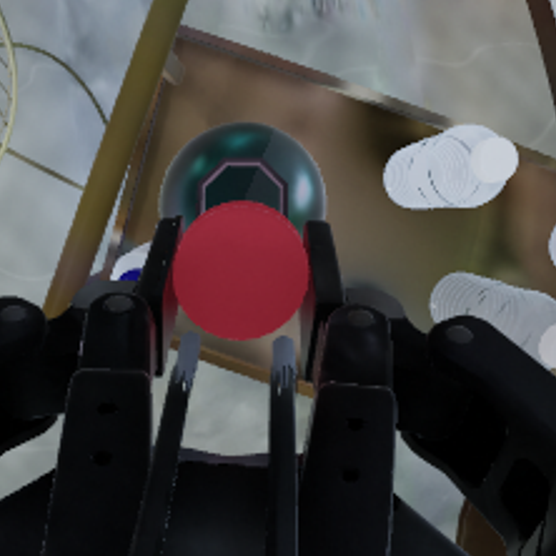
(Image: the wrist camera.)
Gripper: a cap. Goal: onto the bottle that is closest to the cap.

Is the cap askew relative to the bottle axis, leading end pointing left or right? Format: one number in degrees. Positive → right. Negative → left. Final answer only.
-1
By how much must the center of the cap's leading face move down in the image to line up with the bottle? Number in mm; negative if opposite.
-16
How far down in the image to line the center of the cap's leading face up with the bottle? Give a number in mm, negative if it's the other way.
-16
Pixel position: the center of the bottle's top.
(242, 202)
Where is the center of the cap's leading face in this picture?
(241, 265)
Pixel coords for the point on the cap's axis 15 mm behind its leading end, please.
(240, 272)
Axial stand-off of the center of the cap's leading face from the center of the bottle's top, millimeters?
Unclear when looking along the axis: about 0 to 13 mm. A side view would help.
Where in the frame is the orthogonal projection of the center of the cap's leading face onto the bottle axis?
(242, 202)
